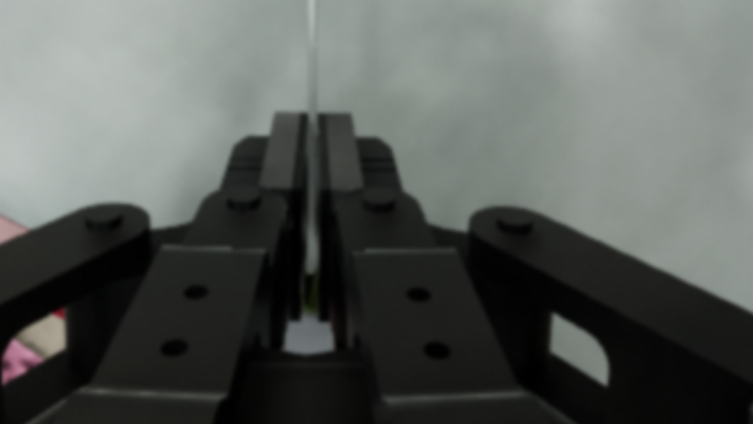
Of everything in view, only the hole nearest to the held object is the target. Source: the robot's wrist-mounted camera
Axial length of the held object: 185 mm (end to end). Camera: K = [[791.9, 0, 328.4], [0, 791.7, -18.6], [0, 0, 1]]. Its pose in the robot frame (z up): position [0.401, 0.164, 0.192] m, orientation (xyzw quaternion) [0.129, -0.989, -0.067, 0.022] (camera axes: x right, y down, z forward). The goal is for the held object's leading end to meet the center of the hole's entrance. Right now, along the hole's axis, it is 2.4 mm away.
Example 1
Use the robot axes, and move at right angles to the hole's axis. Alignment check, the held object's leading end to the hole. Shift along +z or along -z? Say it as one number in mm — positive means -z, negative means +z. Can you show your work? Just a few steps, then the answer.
Move right ≈ 0.7 mm, along [-0.99, 0.00, 0.14]
Move farther from the camera ≈ -2.4 mm, along [-0.14, 0.00, -0.99]
z: 0.7 × 0.14 + -2.4 × -0.99 = 2.5 mm
So: -2.5
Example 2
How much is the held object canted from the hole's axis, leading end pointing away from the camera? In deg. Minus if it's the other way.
4
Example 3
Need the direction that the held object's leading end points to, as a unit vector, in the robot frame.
[-0.25, 0.97, -0.02]
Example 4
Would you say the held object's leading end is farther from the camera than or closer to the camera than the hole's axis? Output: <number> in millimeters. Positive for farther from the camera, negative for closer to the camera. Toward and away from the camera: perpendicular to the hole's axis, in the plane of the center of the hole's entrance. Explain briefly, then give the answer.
Leading end at (310, 270), hole at (309, 288)
Gap along the axis ≈ 2.4 mm
Pushed straight in, it lands at (307, 281)
Its miss has a component of 5.9 px farther from the camera
Scale that way ≈ 2.48 px/mm
Offset = 5.9 / 2.48 = 2.4 mm
So: 2.4
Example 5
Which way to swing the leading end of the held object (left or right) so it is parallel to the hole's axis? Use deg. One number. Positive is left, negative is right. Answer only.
14
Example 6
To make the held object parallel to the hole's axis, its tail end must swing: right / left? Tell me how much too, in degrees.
14° right
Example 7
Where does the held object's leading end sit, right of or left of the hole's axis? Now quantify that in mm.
0.7 mm left
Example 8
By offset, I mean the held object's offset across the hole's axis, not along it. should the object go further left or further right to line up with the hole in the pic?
further right
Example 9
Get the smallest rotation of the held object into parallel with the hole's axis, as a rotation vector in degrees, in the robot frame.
[1, 0, -15]
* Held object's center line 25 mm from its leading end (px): (310, 152)
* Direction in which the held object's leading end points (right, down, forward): [0.00, 0.99, 0.16]
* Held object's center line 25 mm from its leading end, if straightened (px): (343, 155)
